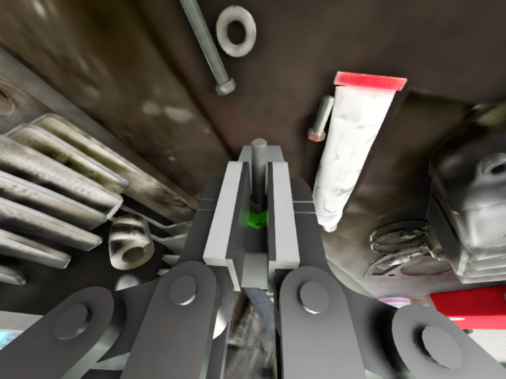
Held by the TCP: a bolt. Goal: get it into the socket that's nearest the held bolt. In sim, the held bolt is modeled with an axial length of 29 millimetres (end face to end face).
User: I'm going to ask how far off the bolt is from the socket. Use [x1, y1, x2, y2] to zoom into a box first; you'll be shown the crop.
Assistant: [190, 120, 330, 260]
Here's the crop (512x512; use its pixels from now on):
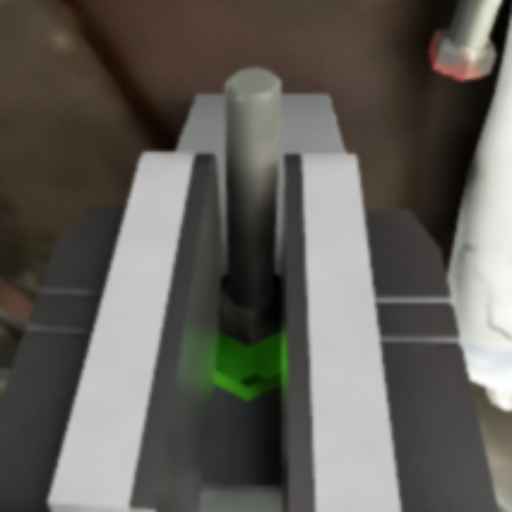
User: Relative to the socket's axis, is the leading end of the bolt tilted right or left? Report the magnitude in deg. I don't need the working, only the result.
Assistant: 1 deg left
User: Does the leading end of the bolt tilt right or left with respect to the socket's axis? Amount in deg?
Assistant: 1 deg left
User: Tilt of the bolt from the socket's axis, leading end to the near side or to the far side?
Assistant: Near side
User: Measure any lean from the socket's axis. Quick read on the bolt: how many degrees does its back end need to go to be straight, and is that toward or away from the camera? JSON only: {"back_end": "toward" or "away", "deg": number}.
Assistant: {"back_end": "toward", "deg": 5}
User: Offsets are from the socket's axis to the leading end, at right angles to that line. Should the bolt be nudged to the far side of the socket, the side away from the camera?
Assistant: No
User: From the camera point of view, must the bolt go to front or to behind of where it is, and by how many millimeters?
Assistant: To front, 2.0 mm
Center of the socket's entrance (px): (250, 337)
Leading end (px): (250, 318)
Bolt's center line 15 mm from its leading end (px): (249, 215)
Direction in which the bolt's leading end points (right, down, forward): [0.03, 0.74, 0.67]
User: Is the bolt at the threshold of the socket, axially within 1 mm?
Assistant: Yes
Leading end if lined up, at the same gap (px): (250, 332)
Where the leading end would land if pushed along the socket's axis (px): (250, 323)
